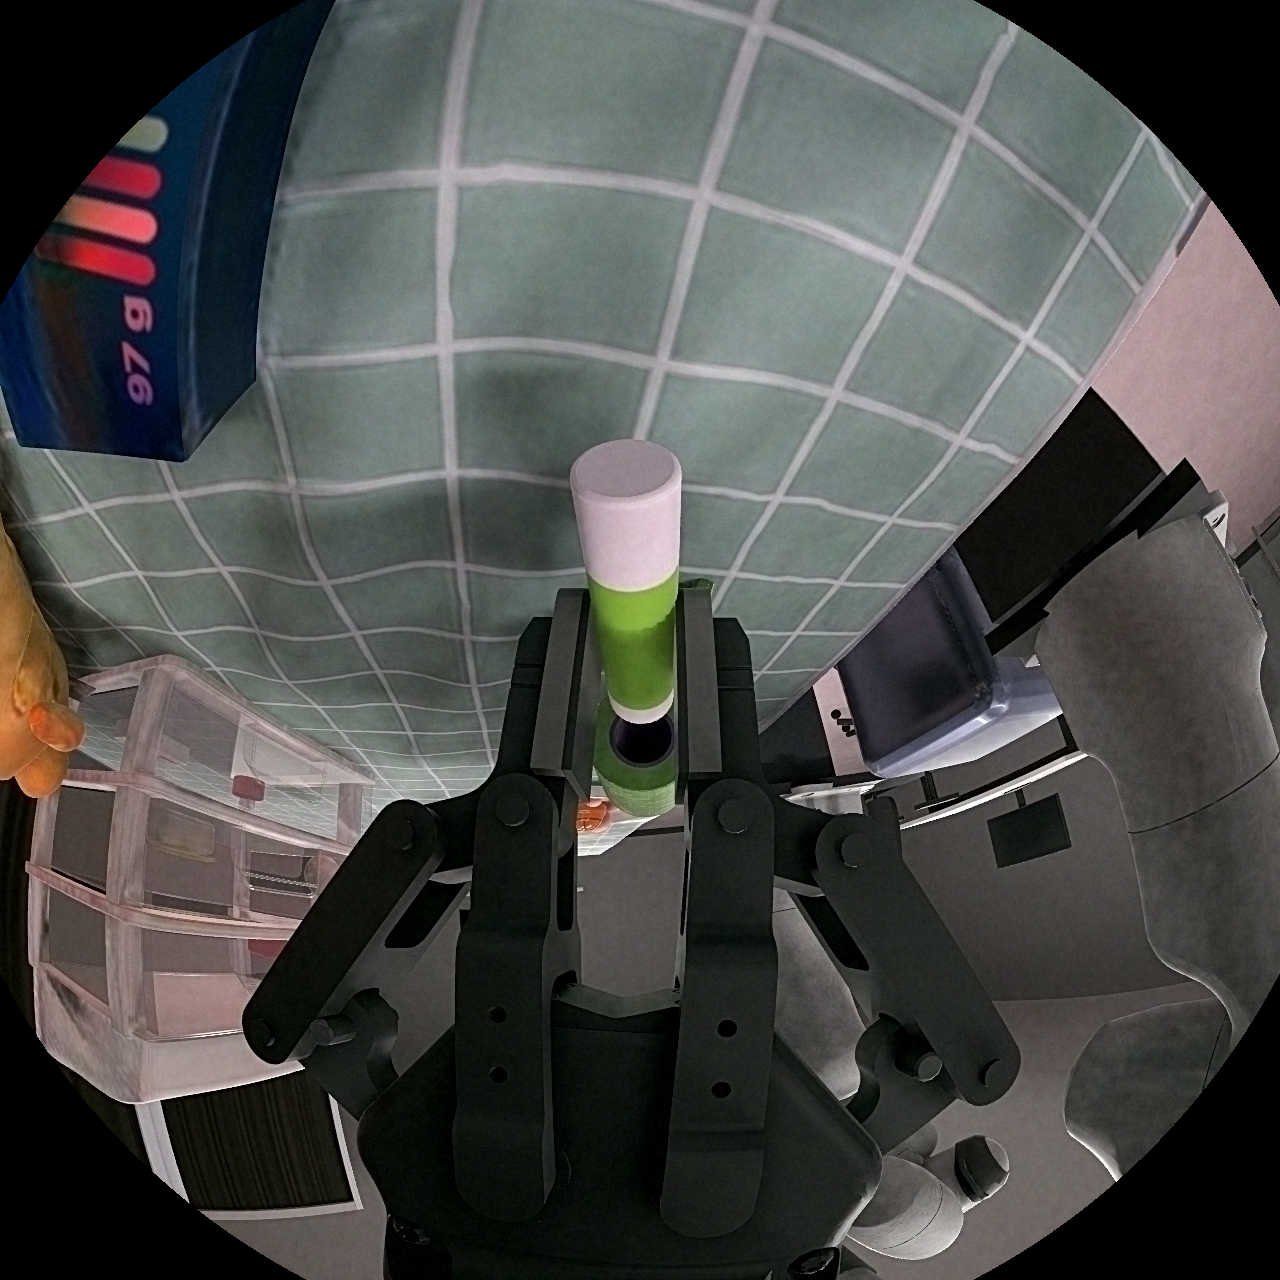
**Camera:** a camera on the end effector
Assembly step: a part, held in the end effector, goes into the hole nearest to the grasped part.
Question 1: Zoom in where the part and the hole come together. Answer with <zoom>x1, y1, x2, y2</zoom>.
<zoom>480, 520, 790, 830</zoom>
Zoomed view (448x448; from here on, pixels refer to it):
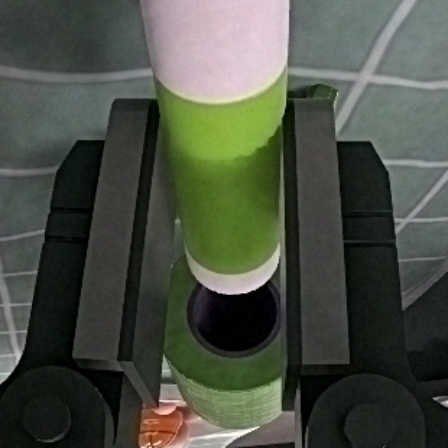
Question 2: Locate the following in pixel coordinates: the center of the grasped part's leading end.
(233, 254)
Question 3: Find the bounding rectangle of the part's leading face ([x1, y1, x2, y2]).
[187, 215, 279, 296]
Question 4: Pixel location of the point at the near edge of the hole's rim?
(237, 351)
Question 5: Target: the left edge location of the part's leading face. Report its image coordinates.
(187, 257)
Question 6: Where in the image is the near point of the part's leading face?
(235, 296)
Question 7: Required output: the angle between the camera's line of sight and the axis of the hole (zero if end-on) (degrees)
19°
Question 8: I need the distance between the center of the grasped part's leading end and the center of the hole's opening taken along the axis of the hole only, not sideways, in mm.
26 mm
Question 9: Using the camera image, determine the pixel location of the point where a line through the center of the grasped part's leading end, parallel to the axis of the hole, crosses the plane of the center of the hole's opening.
(235, 302)
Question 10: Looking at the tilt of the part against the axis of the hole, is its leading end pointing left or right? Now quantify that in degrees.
right, 1°
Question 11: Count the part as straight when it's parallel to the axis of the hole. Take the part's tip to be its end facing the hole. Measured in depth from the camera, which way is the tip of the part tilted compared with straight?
Toward the camera
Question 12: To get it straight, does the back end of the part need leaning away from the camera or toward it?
Toward the camera
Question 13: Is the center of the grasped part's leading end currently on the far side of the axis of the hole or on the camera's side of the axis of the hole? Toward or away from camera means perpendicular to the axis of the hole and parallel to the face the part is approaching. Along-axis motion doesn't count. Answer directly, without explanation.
far side
